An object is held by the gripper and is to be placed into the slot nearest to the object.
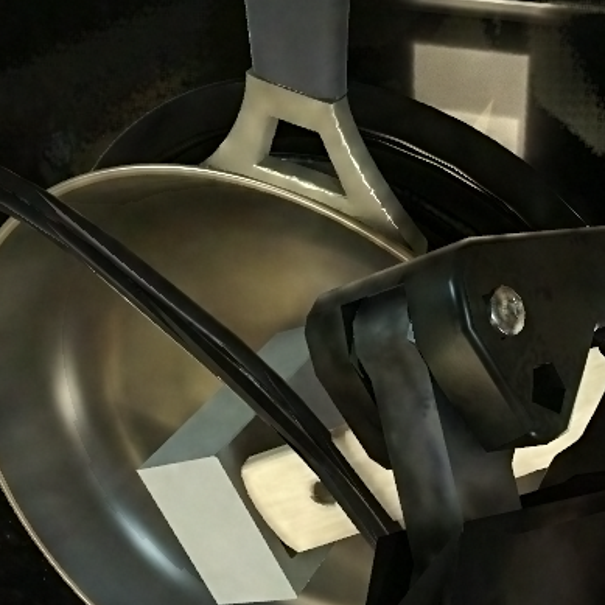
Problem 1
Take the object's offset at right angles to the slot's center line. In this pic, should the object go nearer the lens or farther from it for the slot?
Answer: Farther
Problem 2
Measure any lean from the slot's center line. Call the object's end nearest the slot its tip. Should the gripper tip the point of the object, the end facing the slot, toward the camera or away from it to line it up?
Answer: Away from it
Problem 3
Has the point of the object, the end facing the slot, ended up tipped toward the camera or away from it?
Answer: Toward the camera
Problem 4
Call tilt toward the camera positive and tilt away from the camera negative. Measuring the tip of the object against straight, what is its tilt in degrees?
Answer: +2°
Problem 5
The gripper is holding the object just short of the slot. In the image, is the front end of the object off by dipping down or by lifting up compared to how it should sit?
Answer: down
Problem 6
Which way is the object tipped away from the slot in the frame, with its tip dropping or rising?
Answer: dropping
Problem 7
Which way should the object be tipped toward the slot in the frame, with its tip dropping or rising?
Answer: rising
